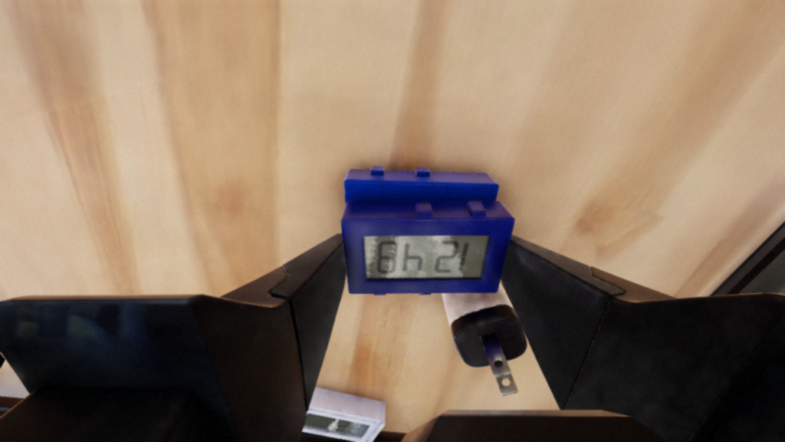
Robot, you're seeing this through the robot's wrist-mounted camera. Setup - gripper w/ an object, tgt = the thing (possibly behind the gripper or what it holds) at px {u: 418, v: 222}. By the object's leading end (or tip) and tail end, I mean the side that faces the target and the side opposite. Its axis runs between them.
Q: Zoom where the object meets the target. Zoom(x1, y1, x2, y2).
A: zoom(280, 60, 580, 360)
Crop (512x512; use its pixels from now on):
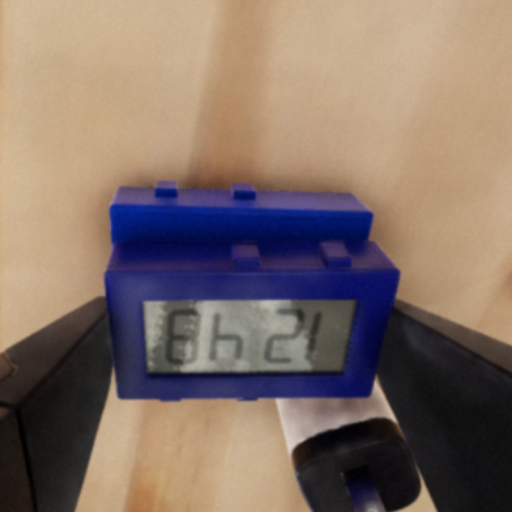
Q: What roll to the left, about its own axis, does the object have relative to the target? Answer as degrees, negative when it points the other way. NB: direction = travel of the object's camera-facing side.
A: 2
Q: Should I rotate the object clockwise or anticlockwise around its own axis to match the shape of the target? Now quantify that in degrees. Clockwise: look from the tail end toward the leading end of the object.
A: Clockwise, 2°
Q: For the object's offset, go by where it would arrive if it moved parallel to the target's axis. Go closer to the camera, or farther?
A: Closer.
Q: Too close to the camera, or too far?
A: Too far.
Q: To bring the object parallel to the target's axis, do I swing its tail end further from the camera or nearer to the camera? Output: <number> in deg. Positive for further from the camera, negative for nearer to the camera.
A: -1
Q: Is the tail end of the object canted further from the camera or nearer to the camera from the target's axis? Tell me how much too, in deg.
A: Further, 1°
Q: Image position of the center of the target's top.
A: (237, 277)
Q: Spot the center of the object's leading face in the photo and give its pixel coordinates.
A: (241, 303)
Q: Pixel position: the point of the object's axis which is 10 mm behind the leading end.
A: (245, 327)
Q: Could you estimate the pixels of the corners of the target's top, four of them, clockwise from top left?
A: (106, 204), (377, 212), (347, 339), (114, 334)
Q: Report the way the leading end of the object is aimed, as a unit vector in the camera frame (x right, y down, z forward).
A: [-0.01, -0.48, 0.88]
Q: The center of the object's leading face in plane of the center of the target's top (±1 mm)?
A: Yes
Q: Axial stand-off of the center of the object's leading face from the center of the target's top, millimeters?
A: 0.9 mm
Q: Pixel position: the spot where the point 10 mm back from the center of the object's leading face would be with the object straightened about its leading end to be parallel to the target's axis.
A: (246, 327)
